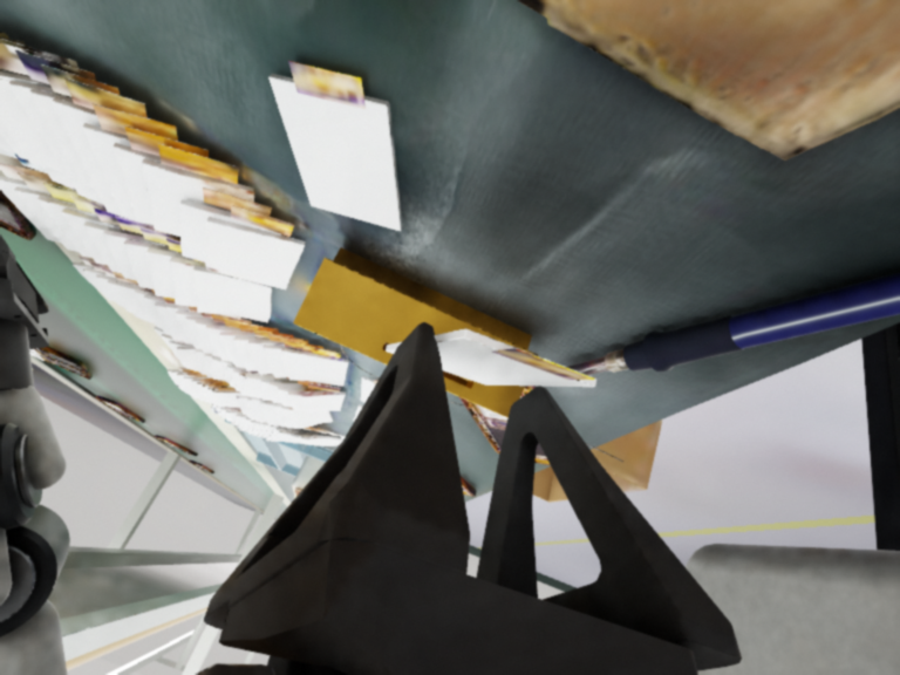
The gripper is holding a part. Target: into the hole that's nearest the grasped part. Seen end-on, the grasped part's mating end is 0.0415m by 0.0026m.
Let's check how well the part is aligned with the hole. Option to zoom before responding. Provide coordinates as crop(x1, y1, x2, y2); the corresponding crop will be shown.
crop(330, 190, 650, 510)
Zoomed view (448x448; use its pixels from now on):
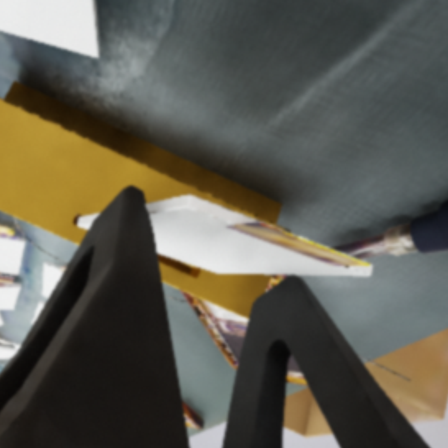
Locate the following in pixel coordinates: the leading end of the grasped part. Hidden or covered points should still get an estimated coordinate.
(150, 246)
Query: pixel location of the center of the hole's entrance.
(137, 246)
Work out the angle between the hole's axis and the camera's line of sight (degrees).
5°
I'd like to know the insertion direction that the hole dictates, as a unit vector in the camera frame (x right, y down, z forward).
[-0.13, 0.06, 0.99]
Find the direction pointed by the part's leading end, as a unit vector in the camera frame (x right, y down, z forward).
[-0.44, 0.06, 0.89]
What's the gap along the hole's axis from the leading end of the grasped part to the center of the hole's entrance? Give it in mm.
Unclear from nearly end-on: probably 34 to 56 mm. A side view would help.
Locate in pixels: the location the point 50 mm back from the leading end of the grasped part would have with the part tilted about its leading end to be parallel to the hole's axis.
(180, 245)
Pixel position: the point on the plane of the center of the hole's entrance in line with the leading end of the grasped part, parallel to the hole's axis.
(138, 247)
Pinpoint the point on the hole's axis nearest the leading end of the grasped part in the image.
(150, 245)
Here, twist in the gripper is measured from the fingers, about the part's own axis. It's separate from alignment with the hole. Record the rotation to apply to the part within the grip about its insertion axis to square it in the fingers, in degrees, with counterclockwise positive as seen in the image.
-8°
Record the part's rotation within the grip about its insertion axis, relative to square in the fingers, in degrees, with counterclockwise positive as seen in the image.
+8°
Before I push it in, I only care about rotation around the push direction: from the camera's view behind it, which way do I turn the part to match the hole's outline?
Clockwise
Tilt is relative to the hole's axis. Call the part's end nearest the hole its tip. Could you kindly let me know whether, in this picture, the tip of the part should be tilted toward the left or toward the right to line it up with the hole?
The tip should be tilted toward the right.
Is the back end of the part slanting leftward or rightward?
It slants rightward.
